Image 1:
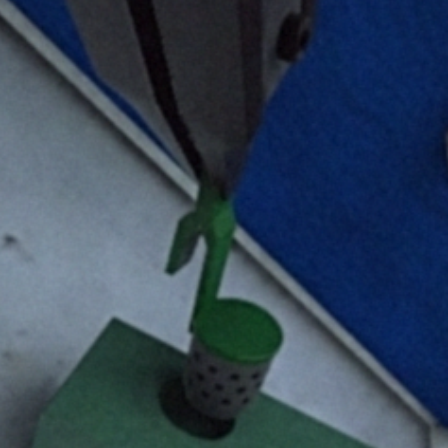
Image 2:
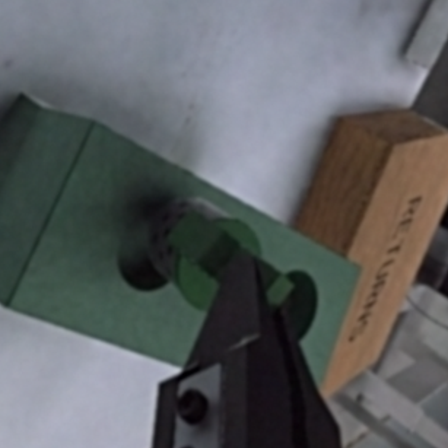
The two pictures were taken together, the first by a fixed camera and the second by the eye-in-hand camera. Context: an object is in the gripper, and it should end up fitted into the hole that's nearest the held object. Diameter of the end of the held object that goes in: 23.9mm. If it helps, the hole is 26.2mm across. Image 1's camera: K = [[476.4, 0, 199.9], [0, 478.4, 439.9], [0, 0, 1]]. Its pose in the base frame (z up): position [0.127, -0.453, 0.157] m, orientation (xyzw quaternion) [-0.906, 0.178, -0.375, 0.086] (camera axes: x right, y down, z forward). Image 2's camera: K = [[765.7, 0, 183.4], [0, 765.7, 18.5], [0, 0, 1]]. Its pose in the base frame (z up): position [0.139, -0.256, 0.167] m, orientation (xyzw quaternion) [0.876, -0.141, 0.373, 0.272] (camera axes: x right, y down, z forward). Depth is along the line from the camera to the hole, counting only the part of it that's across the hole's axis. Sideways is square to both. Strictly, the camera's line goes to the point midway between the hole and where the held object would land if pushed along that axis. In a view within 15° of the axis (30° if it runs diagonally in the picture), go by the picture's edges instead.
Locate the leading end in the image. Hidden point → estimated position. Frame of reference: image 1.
(217, 394)
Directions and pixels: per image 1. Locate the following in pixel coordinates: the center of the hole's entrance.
(197, 407)
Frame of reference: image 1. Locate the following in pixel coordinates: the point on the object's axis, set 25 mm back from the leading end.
(237, 333)
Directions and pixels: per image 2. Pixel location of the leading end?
(178, 232)
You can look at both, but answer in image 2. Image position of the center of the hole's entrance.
(154, 246)
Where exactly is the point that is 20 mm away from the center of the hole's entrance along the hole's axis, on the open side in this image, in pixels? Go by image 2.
(197, 265)
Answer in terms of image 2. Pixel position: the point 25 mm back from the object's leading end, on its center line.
(217, 262)
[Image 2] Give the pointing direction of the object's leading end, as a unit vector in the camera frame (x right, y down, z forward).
[-0.41, -0.06, 0.91]
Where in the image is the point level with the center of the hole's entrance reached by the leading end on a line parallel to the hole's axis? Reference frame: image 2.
(173, 230)
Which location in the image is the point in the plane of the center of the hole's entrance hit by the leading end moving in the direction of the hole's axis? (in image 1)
(213, 400)
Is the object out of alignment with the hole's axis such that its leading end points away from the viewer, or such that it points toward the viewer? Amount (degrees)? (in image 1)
9.6° away
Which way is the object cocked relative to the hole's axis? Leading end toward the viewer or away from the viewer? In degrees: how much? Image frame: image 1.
9.6° away
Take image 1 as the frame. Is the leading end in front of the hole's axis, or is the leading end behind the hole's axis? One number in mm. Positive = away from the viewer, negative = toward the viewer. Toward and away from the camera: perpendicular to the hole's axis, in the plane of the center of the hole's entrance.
+6.9
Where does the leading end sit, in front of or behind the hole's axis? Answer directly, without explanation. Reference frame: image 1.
Behind
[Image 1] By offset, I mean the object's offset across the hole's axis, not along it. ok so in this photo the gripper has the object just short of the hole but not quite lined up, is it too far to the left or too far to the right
too far to the right
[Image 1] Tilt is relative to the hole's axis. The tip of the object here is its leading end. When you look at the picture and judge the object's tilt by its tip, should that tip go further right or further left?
The tip should go further left.
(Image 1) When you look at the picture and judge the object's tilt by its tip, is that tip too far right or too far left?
The tip is too far right.
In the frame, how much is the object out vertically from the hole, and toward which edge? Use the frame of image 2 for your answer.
6.4 mm, toward the top edge
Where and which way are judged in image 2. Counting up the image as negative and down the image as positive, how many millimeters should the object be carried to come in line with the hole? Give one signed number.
+6.4 mm
